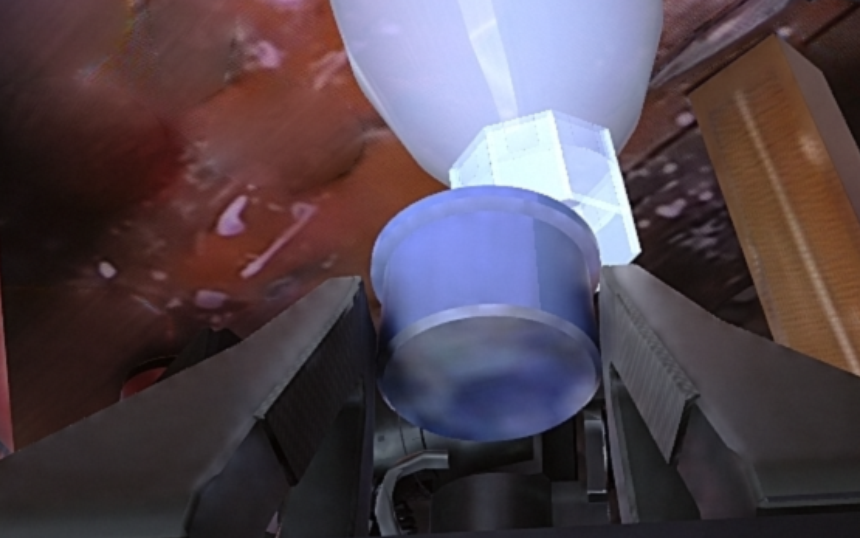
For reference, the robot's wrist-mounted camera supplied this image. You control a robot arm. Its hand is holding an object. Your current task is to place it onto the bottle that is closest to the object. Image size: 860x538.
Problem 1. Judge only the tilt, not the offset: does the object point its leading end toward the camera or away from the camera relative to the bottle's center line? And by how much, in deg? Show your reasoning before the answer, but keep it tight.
If it were straight, the object would be seen about 54° from end-on
It's seen about 50° from end-on
Its back end leans 54 - 50 = 4° toward the camera, so its leading end points away from the camera
Answer: away, 4°
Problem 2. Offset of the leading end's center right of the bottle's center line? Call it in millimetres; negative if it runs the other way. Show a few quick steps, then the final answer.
Leading end at [486, 264], bottle at [551, 252]
Gap along the axis ≈ 2.8 mm
Pushed straight on, it lands at [483, 249]
Its miss has a component of 66.5 px left
Scale that way ≈ 6.78 px/mm
Offset = 66.5 / 6.78 = 9.8 mm
Answer: -9.8
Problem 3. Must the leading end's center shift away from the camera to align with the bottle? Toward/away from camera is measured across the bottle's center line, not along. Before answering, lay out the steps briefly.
Leading end at [486, 264], bottle at [551, 252]
Gap along the axis ≈ 2.8 mm
Pushed straight on, it lands at [483, 249]
Its miss has a component of 15.6 px toward the camera
Scale that way ≈ 4.07 px/mm
Offset = 15.6 / 4.07 = 3.8 mm
Answer: yes
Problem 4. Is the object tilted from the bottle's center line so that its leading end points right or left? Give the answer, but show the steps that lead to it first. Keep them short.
Leading end at [486, 264]
20 mm back along its center line: [489, 382]
If it were straight, that would be at [505, 386]
The difference has a component of 14.3 px left
At about 7.57 px/mm, that's 14.3 / 7.57 = 1.9 mm
Its back end leans asin(1.9 / 20) = 5° that way, so its leading end points right
Answer: right
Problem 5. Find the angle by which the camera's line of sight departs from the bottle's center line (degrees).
54°
